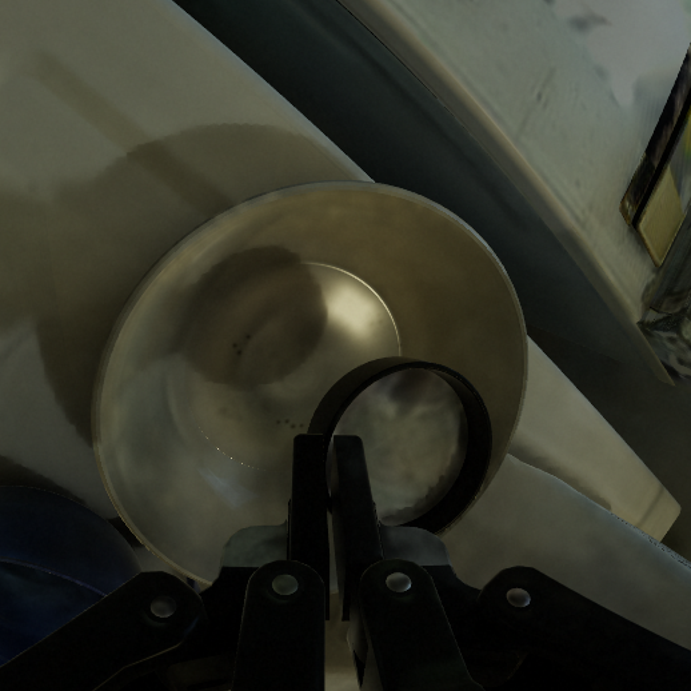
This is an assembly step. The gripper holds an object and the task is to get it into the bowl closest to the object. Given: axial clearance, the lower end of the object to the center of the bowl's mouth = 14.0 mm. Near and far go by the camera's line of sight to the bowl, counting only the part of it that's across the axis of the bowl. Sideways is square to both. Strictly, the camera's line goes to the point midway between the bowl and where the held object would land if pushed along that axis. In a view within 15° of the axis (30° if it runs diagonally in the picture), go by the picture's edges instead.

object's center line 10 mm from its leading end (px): (408, 456)
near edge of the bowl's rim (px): (190, 243)
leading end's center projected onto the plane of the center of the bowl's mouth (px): (369, 422)
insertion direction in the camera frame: [-0.43, -0.23, 0.87]
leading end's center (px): (391, 445)
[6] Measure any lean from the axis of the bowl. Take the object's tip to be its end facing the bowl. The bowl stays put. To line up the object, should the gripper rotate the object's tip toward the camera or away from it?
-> Rotate the tip 10° toward the camera.
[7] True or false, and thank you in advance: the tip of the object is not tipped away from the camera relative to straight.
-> False
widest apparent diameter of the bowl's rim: 442 px
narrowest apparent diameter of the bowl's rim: 381 px
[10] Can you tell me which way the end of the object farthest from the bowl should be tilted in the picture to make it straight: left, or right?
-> Left
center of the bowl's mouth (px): (342, 431)
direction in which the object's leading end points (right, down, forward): [-0.44, -0.01, 0.90]
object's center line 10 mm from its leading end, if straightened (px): (408, 464)
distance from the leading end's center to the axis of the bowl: 8.6 mm
